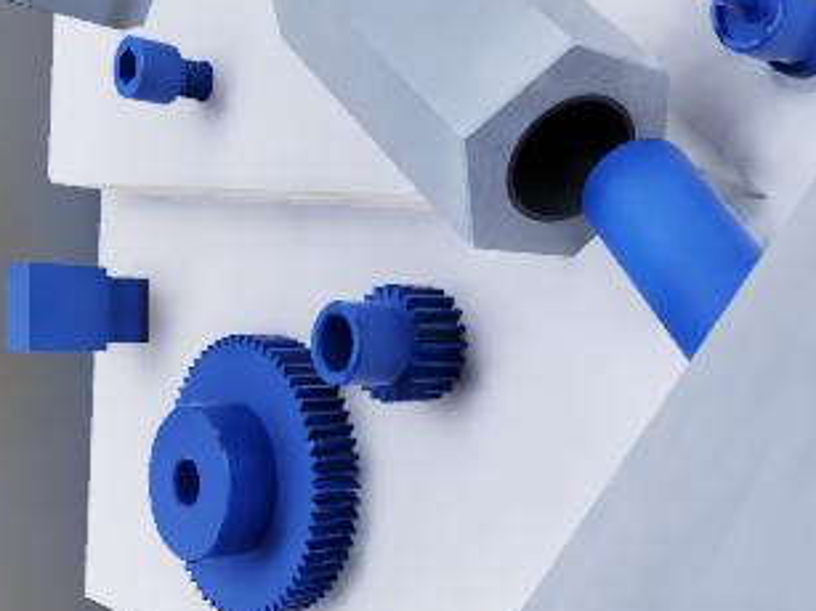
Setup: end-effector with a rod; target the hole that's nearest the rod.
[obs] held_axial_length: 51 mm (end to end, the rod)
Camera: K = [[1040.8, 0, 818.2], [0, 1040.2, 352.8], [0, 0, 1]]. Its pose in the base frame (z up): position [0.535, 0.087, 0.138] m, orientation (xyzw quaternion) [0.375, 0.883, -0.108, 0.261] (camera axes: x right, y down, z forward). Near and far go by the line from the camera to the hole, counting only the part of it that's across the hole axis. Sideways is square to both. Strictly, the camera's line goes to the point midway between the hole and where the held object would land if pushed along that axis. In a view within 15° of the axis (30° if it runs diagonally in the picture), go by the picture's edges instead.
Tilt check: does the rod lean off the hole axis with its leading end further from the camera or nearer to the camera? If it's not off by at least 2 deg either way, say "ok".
Further
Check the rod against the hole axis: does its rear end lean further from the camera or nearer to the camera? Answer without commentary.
Nearer
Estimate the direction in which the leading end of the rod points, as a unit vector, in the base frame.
[0.04, -0.99, -0.16]
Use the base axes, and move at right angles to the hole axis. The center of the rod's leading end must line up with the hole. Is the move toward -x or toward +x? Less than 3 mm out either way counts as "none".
none
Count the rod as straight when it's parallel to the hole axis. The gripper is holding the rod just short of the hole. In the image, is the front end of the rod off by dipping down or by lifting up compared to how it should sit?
up
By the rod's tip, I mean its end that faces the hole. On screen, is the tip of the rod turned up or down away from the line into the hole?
up
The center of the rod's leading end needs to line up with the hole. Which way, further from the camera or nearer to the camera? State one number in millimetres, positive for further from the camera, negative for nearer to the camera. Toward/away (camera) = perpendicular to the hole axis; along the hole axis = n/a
-6
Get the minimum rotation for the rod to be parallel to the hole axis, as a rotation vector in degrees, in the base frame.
[-9, -1, 3]
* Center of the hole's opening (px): [573, 160]
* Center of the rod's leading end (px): [634, 185]
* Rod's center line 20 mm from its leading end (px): [712, 284]
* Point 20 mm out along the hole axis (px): [672, 256]
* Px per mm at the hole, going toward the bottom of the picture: 8.3
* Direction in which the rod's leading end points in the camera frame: [-0.54, -0.66, 0.53]
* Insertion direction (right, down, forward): [-0.66, -0.62, 0.42]
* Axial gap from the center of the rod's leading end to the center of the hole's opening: 4 mm
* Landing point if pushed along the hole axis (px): [615, 167]
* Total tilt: 10 deg
